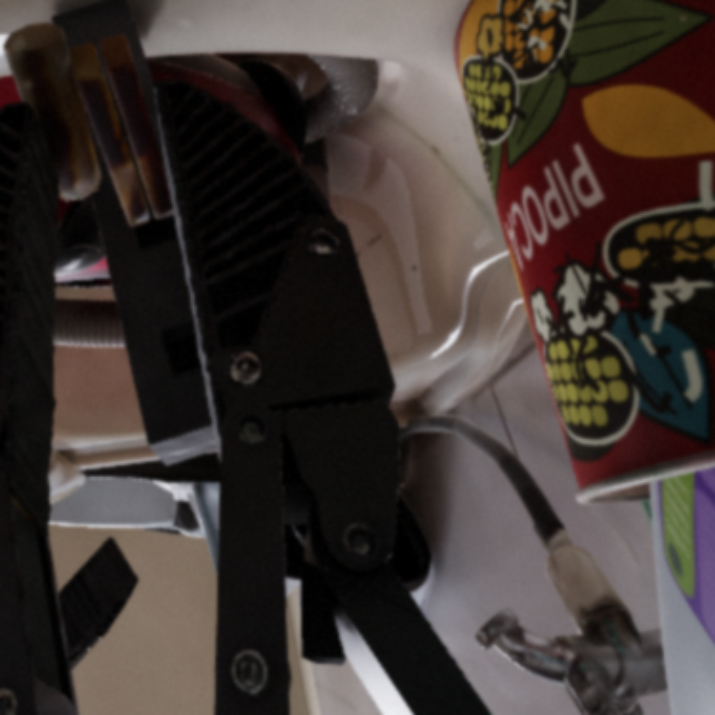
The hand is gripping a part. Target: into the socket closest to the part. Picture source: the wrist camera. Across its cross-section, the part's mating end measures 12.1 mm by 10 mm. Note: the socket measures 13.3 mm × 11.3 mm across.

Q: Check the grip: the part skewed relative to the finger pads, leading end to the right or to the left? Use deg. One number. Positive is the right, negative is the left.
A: 3.8

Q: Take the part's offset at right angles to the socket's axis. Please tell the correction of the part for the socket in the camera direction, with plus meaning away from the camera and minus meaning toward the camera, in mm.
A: +2 mm

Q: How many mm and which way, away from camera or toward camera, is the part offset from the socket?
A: 2 mm toward the camera.

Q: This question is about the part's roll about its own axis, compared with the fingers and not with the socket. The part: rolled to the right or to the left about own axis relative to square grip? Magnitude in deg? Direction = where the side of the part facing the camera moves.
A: Right, 6.9 deg

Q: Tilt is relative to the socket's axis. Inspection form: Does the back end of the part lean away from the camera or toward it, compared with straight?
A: The back end leans 5.9° away from the camera.

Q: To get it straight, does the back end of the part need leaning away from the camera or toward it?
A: Toward the camera

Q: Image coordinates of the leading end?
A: (149, 206)

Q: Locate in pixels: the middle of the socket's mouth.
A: (156, 224)

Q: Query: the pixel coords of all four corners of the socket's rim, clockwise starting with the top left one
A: (128, 214), (174, 199), (185, 234), (138, 249)

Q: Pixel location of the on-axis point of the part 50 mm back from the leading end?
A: (105, 67)

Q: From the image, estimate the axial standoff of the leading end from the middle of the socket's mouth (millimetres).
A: 14 mm

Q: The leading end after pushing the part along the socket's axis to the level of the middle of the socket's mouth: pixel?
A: (158, 231)
